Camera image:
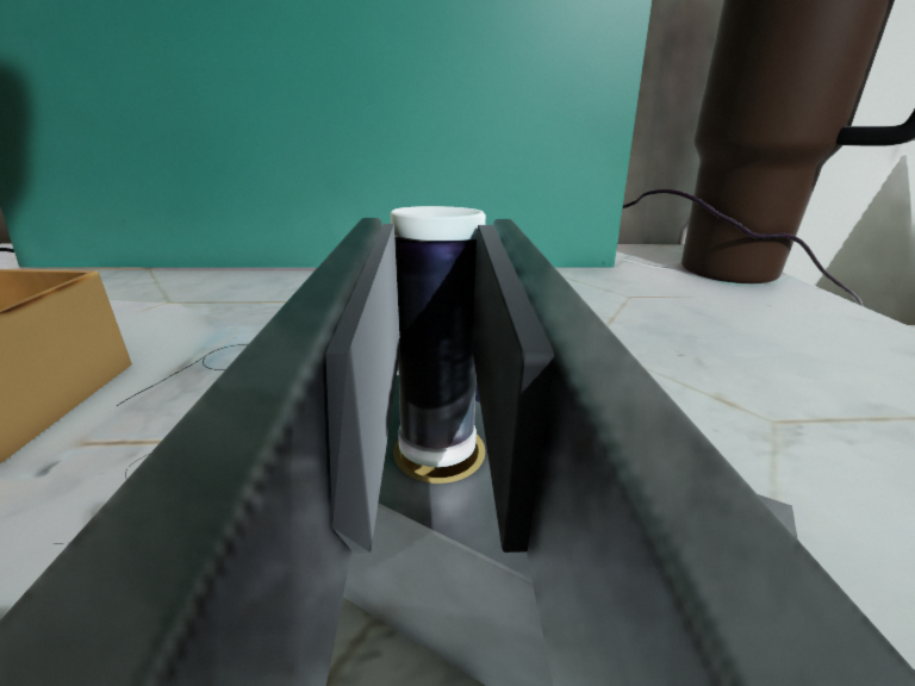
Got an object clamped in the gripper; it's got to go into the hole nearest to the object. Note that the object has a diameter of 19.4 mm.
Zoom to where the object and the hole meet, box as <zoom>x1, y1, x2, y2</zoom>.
<zoom>260, 100, 720, 560</zoom>
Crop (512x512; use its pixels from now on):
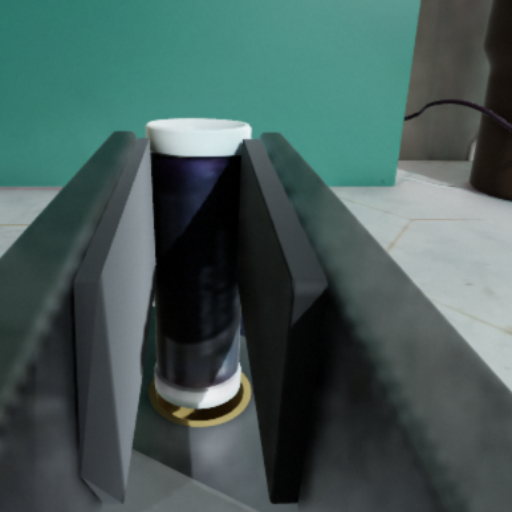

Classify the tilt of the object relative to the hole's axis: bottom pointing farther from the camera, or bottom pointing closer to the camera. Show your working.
If it were straight, the object would be seen about 50° from end-on
It's seen about 54° from end-on
Its tail end leans 54 - 50 = 4° farther from the camera, so its bottom points closer to the camera
=> closer

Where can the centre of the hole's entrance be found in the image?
[200, 389]

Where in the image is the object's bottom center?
[197, 382]

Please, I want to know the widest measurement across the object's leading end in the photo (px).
85

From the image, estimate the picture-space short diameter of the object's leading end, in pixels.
51

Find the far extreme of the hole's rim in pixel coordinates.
[200, 361]

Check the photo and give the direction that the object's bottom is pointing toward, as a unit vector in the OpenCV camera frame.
[-0.02, 0.92, 0.39]

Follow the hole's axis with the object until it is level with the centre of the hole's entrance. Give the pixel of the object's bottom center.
[197, 389]

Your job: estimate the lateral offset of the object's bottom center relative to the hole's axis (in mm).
0.6
